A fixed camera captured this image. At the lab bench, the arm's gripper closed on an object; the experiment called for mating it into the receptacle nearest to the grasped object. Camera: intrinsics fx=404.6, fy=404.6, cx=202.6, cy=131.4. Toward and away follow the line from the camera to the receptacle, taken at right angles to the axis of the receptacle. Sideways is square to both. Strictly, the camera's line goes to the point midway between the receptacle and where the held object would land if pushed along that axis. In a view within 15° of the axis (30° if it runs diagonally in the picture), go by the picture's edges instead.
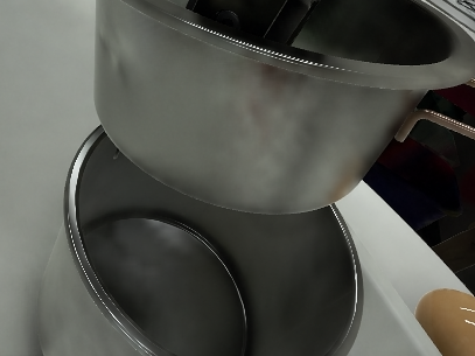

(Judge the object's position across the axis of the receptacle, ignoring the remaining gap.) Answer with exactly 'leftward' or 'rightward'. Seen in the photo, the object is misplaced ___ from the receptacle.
leftward
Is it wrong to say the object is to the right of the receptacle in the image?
Yes
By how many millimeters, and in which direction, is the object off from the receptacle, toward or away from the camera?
19 mm away from the camera
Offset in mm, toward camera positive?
-19 mm
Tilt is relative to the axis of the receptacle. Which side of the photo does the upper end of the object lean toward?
The left.
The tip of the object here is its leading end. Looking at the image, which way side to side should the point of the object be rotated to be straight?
Left
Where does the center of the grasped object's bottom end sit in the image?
(230, 117)
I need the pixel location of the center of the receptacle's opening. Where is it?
(229, 213)
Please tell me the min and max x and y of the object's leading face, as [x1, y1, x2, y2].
[97, 54, 355, 218]
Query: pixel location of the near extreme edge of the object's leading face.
(166, 190)
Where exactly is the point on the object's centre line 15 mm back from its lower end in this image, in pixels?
(244, 77)
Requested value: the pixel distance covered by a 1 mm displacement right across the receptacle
3.3
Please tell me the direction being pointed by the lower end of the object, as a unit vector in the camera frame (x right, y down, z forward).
[-0.23, 0.78, 0.57]
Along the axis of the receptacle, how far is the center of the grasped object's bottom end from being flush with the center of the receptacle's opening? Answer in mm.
16 mm
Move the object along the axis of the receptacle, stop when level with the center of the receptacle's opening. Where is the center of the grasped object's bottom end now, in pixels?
(209, 149)
